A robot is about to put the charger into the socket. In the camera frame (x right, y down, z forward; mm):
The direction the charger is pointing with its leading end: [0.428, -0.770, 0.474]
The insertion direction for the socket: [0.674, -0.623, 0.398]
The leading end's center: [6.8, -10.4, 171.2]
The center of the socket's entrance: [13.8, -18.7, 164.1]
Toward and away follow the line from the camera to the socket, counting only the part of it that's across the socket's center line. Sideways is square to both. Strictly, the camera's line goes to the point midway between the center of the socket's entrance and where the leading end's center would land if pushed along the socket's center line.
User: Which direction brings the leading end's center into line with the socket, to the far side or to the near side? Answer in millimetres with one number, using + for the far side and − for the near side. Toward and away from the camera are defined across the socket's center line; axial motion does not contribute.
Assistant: -10.8
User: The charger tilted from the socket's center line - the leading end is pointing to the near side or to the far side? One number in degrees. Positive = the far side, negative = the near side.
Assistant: 6.5
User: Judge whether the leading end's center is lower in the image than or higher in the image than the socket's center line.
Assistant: Lower
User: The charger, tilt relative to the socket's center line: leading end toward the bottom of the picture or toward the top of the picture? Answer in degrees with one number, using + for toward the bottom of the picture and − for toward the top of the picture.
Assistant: -15.8
